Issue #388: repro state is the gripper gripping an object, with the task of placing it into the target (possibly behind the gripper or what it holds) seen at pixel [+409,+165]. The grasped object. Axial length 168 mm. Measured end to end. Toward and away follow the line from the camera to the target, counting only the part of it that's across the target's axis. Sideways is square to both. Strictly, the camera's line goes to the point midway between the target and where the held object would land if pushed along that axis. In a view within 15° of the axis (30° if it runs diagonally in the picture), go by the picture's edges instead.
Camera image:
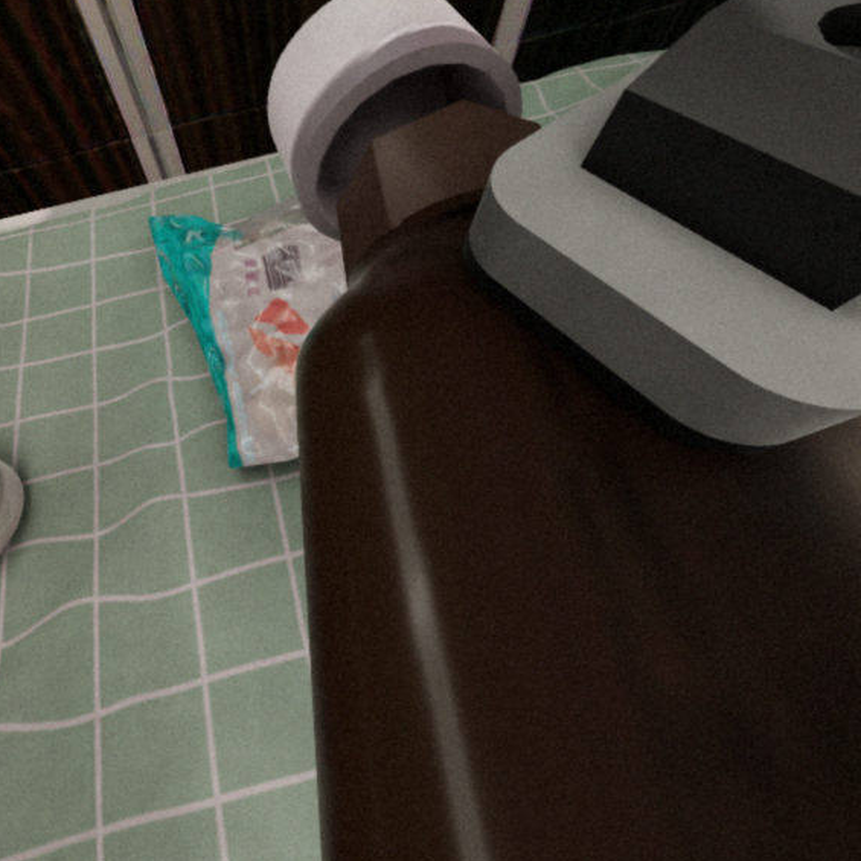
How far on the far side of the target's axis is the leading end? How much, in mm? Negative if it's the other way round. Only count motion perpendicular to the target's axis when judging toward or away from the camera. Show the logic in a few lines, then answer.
Leading end at (436,195), target at (409,165)
Gap along the axis ≈ 8.8 mm
Pushed straight in, it lands at (413,160)
Its miss has a component of 1.8 px closer to the camera
Scale that way ≈ 4.25 px/mm
Offset = 1.8 / 4.25 = 0.4 mm
Answer: -0.4
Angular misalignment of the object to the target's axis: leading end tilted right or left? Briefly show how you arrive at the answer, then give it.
Leading end at (436,195)
50 mm back along its center line: (544,554)
If it were straight, that would be at (662,533)
The difference has a component of 110.6 px left
At about 11.44 px/mm, that's 110.6 / 11.44 = 9.7 mm
Its back end leans asin(9.7 / 50) = 11° that way, so its leading end points right
Answer: Right
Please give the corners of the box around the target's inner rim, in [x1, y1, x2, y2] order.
[317, 62, 506, 237]
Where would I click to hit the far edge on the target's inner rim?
(441,214)
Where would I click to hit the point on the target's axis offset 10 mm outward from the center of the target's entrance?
(435,206)
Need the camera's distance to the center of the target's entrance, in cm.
8.3 cm
